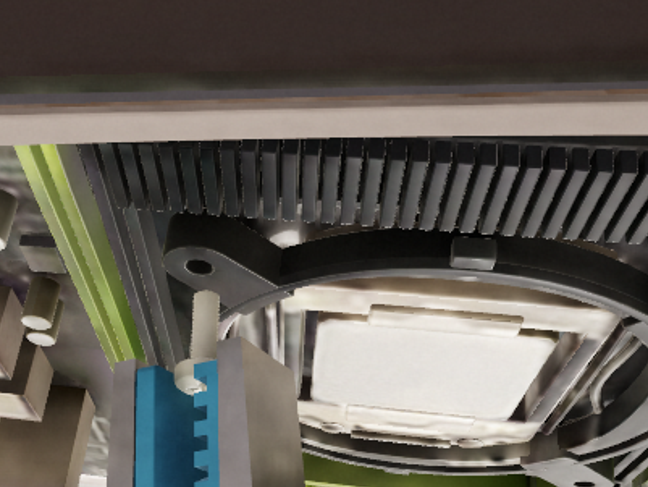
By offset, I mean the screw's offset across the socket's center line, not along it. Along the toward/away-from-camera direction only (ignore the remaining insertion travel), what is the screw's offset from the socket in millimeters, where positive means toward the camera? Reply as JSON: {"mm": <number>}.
{"mm": 2}
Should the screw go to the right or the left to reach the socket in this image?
The left
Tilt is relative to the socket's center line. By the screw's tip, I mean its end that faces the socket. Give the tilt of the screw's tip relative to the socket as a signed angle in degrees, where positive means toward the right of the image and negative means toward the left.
-6°
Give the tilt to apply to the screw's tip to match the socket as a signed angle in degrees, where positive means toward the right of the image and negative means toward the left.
+6°
